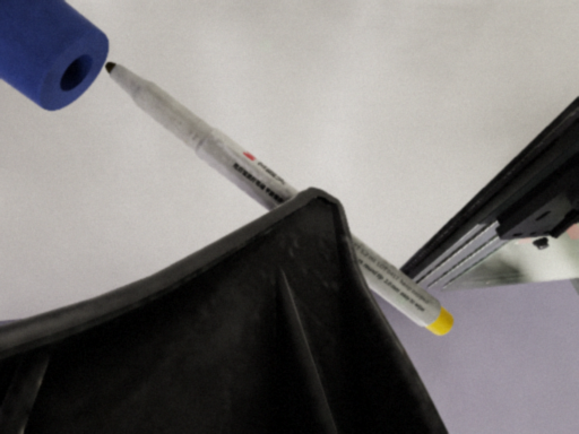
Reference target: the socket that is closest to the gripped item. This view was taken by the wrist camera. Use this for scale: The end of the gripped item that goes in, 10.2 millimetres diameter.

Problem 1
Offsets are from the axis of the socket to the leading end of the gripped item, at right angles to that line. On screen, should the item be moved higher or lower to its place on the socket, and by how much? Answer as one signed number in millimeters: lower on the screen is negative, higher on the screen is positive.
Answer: -6 mm

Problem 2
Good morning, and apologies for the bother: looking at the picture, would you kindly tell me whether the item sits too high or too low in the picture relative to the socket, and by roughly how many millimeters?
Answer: Too high, by 6 mm

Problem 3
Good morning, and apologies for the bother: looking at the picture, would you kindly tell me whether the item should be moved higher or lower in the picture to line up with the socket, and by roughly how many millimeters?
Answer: Lower, by 6 mm

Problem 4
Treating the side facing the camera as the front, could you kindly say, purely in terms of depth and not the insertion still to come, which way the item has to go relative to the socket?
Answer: Toward the front
